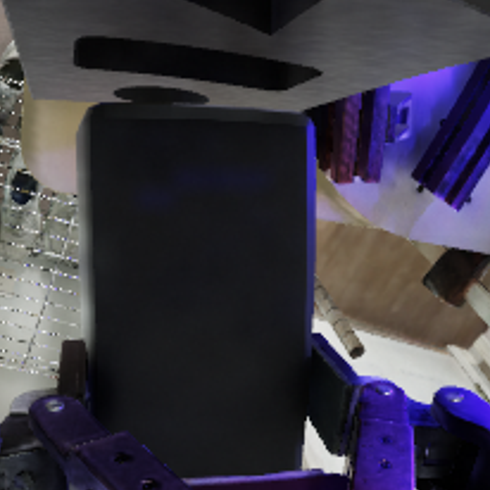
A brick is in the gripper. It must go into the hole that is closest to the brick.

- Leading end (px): (192, 112)
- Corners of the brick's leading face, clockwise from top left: (89, 99), (313, 110), (268, 124), (79, 119)
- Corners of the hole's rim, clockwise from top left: (75, 34), (330, 71), (279, 93), (72, 68)
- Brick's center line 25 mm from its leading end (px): (194, 197)
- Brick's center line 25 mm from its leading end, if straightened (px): (185, 197)
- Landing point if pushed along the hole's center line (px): (194, 68)
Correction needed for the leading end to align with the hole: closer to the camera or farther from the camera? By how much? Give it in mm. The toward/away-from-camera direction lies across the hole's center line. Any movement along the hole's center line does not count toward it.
Can't tell exactly from this view: probably between 11.0 mm closer and 1.0 mm farther. I'd look again from closer, or from another side.
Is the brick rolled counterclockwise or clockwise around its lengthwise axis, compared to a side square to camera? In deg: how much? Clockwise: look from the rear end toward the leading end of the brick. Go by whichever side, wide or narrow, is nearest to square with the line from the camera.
17° clockwise
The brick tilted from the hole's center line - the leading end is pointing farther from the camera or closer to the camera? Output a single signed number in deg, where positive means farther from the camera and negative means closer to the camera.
0
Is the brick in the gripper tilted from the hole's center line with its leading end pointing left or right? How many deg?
5° left
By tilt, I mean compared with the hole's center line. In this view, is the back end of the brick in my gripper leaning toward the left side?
No
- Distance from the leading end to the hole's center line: 3.3 mm
